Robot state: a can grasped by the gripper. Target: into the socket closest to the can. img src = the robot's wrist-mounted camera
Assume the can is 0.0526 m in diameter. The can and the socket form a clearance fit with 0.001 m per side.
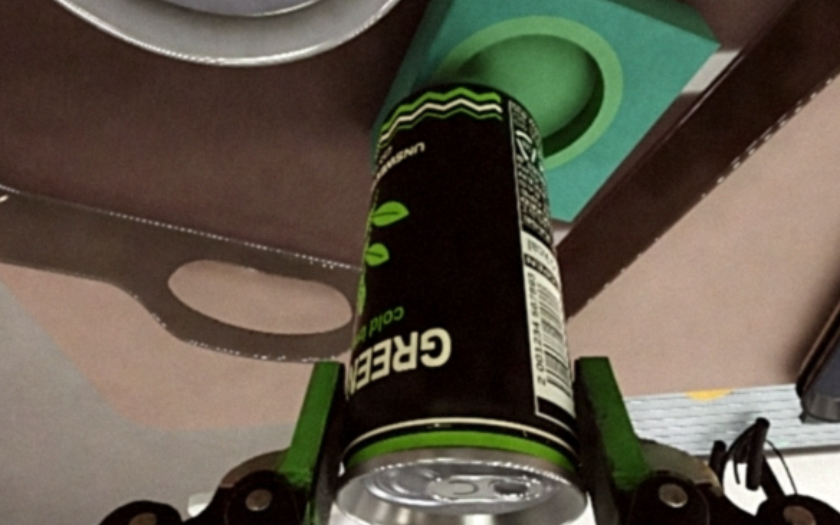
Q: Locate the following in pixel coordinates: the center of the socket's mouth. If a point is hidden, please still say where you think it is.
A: (523, 105)

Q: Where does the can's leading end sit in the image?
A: (458, 128)

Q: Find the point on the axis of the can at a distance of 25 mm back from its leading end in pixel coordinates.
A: (458, 182)

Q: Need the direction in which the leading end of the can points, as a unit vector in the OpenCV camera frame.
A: [0.03, -0.74, 0.67]

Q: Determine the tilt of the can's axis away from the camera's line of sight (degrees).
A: 41

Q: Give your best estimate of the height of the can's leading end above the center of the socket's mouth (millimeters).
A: 5

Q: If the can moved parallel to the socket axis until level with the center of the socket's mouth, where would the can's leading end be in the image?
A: (457, 119)

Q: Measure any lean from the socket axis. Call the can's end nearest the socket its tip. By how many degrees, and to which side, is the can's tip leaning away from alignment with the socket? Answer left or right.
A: 6 degrees, right

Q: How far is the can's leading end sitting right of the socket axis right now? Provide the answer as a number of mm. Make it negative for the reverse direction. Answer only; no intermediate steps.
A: -23
